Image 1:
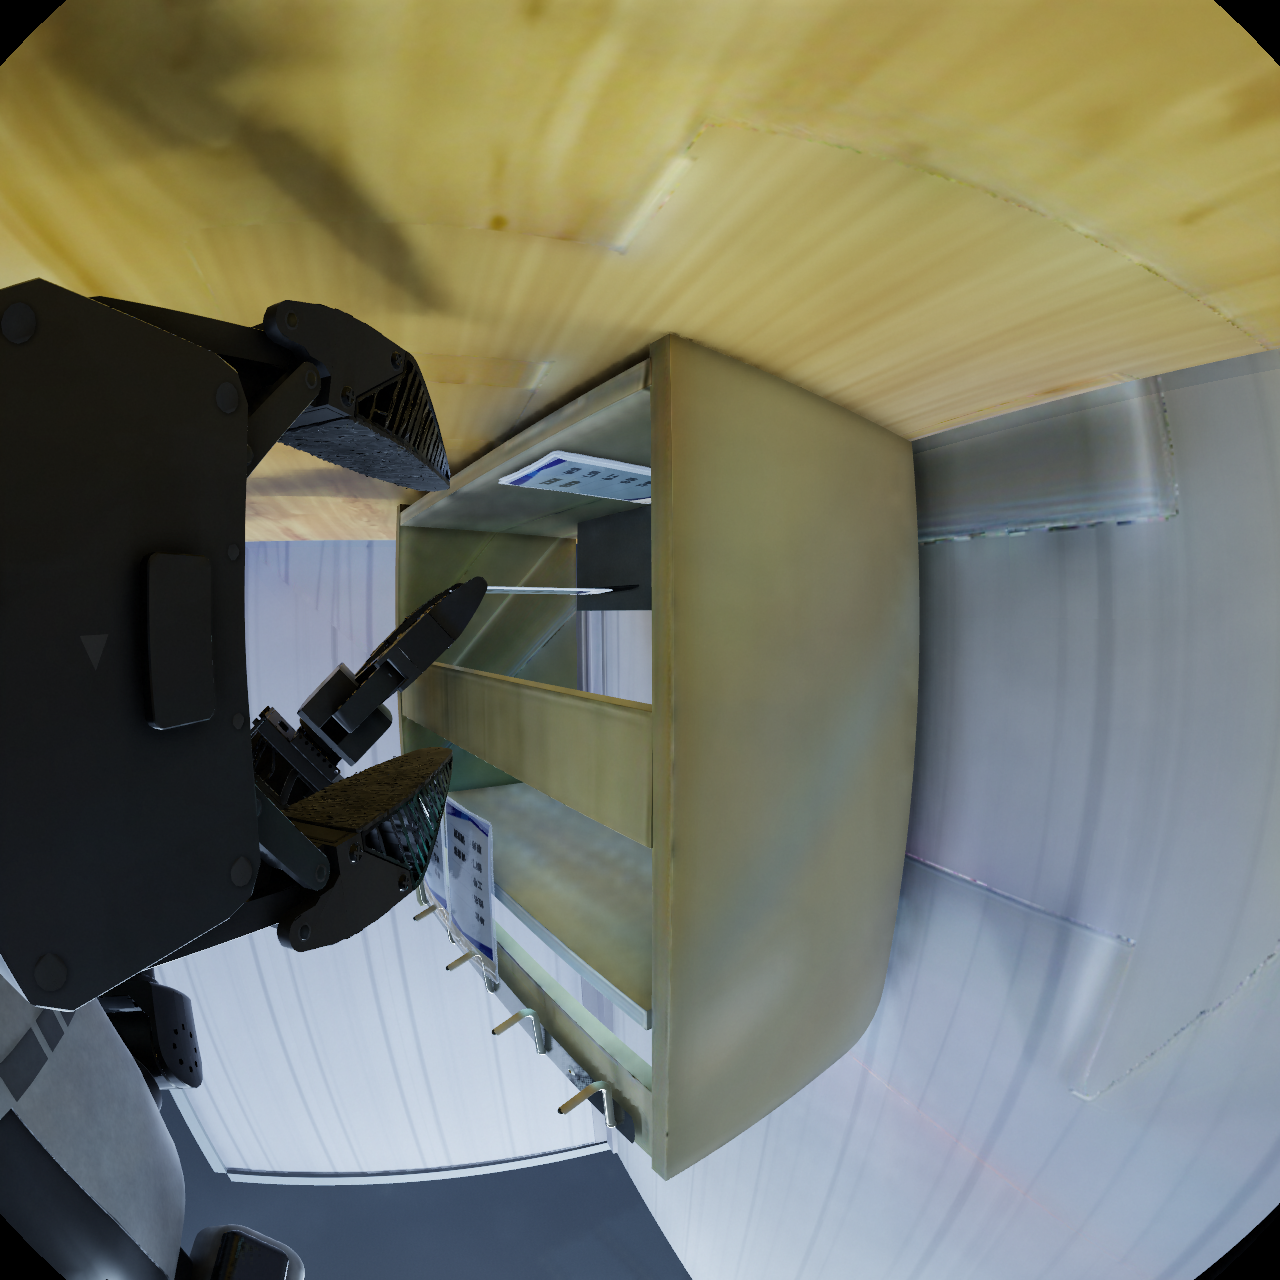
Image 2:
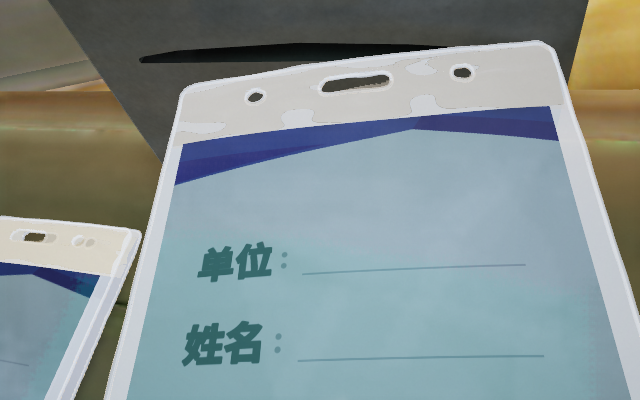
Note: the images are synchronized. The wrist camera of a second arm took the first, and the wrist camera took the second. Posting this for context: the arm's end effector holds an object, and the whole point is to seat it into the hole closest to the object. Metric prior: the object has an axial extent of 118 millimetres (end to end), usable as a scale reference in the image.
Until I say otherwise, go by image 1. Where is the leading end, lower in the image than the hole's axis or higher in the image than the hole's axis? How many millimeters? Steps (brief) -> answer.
Leading end at [595, 592], hole at [611, 589]
Gap along the axis ≈ 5.7 mm
Pushed straight in, it lands at [601, 592]
Its miss has a component of 3.5 px toward the bottom of the picture
Scale that way ≈ 1.2 px/mm
Offset = 3.5 / 1.2 = 2.9 mm
Final answer: 2.9 mm lower
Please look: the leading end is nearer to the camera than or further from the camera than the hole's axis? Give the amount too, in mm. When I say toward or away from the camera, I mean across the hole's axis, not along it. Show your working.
Image 1: leading end at [595, 592], hole at [611, 589]
Image 2: leading end at [355, 61], hole at [289, 52]
Let g be the gap along the axis, d the offset away from image 1's camera, and s the offset downward in image 1
s ≈ 2.9 mm
In image 1 it looks 13.5 mm out along the axis: 0.83 g + 0.56 d = 13.5
In image 2 it looks 13.1 mm across the axis (right is positive): 0.91 d - 0.42 s = 13.1
Solving: g = 5.6 mm, d = 15.7 mm
Final answer: 15.7 mm further
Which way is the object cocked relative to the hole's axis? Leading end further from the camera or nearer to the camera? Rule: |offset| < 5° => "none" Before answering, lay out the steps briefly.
Leading end at [595, 592]
50 mm back along its center line: [538, 591]
If it were straight, that would be at [542, 591]
The difference has a component of 4.6 px further from the camera
At about 0.57 px/mm, that's 4.6 / 0.57 = 8.1 mm
Its rear end leans asin(8.1 / 50) = 9° that way, so its leading end points nearer to the camera
Final answer: nearer
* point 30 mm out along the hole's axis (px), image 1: [580, 588]
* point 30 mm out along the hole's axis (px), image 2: [253, 161]
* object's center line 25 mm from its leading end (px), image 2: [356, 160]
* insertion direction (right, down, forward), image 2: [0.19, -0.83, 0.53]
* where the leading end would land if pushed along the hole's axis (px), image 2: [359, 42]
